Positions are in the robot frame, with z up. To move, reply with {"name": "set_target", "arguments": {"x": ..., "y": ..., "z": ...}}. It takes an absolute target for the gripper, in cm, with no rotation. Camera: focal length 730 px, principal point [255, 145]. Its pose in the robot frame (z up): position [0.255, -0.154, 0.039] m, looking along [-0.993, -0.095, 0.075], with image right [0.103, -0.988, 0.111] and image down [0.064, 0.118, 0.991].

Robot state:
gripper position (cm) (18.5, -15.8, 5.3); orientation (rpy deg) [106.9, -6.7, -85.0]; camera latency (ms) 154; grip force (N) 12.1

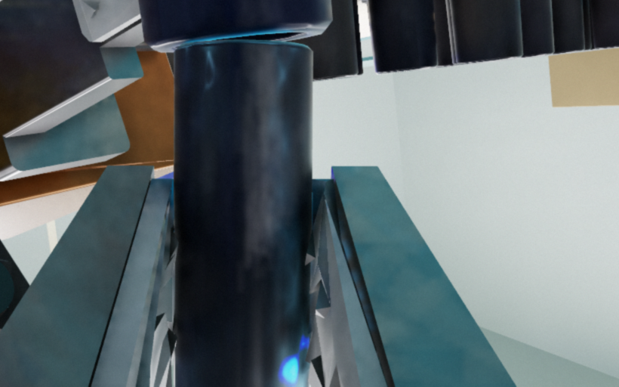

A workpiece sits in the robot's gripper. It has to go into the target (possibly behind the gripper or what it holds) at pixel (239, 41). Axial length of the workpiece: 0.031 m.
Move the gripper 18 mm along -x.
{"name": "set_target", "arguments": {"x": 16.7, "y": -15.8, "z": 5.3}}
